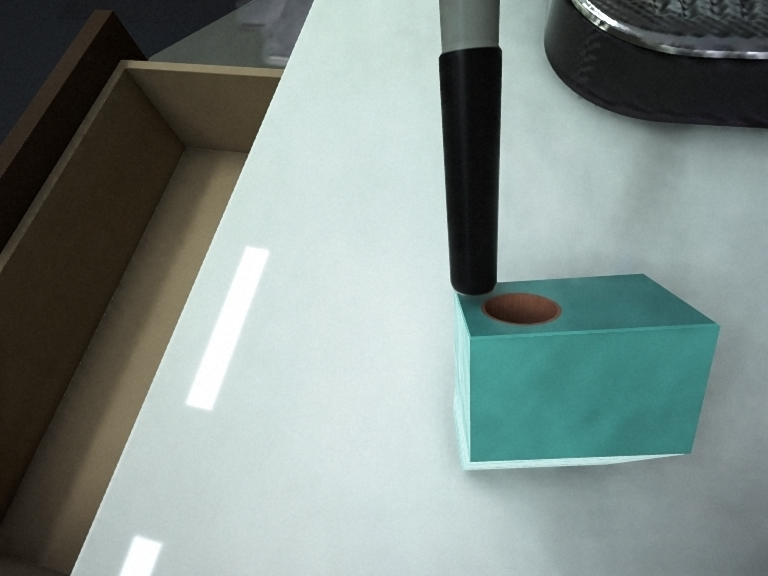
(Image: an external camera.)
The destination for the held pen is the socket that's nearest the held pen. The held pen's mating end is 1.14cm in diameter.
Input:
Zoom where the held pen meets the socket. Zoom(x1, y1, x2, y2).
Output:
zoom(370, 170, 600, 400)
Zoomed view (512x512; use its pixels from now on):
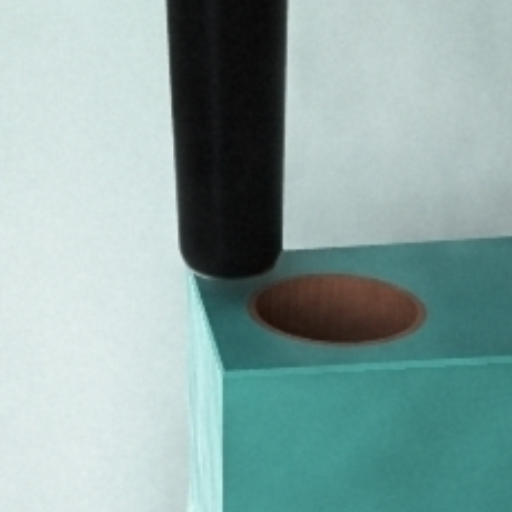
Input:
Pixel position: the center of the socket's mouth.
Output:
(334, 307)
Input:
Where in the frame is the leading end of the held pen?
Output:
(230, 271)
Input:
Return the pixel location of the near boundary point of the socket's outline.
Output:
(338, 342)
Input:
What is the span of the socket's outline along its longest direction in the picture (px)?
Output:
163
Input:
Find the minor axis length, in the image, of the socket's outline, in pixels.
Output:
65
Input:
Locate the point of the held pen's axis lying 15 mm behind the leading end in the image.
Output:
(228, 138)
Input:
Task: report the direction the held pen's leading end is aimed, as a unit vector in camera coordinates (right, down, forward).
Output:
[0.09, 0.93, 0.36]
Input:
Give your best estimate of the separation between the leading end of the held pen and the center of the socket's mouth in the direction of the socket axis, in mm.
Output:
1.5
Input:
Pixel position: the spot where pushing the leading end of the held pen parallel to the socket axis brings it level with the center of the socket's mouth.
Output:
(230, 284)
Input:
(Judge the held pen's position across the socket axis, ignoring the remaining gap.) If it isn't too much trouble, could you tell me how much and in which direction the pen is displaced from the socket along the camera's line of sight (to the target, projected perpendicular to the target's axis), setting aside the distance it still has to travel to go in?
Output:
5.1 mm away from the camera
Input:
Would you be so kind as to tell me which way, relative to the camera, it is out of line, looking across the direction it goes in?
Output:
Away from the camera
